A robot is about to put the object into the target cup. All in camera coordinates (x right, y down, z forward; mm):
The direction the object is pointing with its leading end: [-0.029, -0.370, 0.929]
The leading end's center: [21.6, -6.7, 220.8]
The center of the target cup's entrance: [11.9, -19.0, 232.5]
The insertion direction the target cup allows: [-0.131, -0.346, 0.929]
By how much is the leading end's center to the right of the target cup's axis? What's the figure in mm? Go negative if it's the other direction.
+8

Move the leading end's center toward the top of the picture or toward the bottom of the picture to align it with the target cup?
up

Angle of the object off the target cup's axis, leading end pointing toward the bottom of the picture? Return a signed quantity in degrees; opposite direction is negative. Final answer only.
-1

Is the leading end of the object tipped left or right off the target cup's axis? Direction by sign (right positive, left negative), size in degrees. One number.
+6
